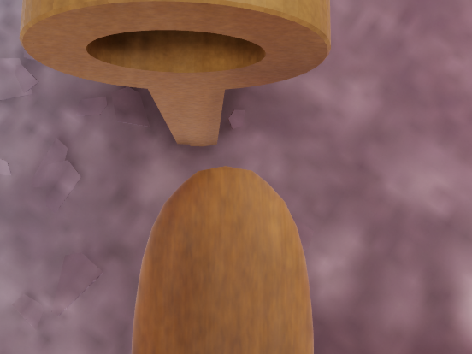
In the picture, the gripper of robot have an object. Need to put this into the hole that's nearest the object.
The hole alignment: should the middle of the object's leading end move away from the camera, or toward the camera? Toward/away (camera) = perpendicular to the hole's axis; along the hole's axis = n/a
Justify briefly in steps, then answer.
Leading end at (225, 166), hole at (176, 52)
Gap along the axis ≈ 20.5 mm
Pushed straight in, it lands at (227, 47)
Its miss has a component of 7.0 px toward the camera
Scale that way ≈ 1.68 px/mm
Offset = 7.0 / 1.68 = 4.2 mm
Answer: Away
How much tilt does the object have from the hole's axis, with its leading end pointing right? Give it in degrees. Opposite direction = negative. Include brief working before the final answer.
Leading end at (225, 166)
20 mm back along its center line: (224, 290)
If it were straight, that would be at (223, 291)
The difference has a component of 1.1 px right
At about 6.24 px/mm, that's 1.1 / 6.24 = 0.2 mm
Its back end leans asin(0.2 / 20) = 1° that way, so its leading end points left
Answer: -1
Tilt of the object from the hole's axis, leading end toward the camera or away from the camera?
Toward
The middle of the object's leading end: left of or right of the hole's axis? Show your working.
Leading end at (225, 166), hole at (176, 52)
Gap along the axis ≈ 20.5 mm
Pushed straight in, it lands at (227, 47)
Its miss has a component of 51.3 px right
Scale that way ≈ 5.77 px/mm
Offset = 51.3 / 5.77 = 8.9 mm
Answer: Right
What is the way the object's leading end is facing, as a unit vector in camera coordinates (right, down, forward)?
[0.01, -0.99, 0.14]
